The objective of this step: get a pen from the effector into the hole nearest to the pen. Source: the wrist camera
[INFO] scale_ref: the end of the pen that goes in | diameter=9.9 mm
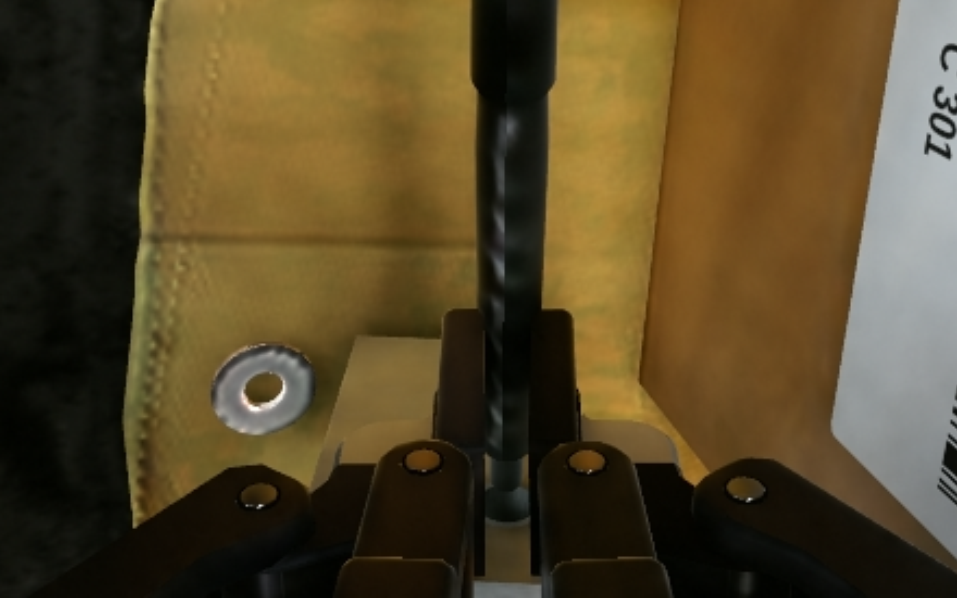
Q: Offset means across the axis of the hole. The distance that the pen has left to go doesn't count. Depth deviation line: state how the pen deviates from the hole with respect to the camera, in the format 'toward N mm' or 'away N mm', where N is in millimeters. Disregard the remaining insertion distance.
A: away 4.2 mm
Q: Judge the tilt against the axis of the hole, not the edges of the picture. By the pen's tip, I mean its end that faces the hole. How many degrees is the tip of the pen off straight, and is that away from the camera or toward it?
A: 22.2°, away from the camera
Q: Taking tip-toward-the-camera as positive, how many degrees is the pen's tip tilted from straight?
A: -22.2 degrees
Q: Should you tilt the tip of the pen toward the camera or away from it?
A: toward
